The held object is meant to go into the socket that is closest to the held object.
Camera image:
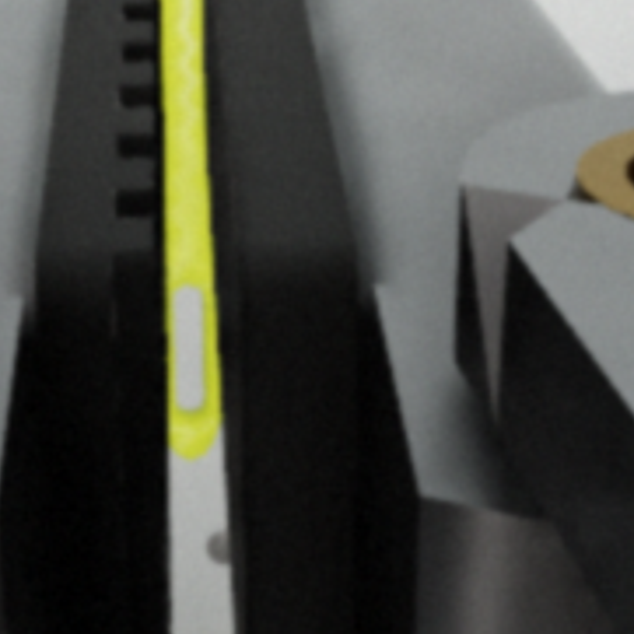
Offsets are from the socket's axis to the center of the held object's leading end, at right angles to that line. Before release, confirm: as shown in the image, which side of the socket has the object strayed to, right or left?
Left
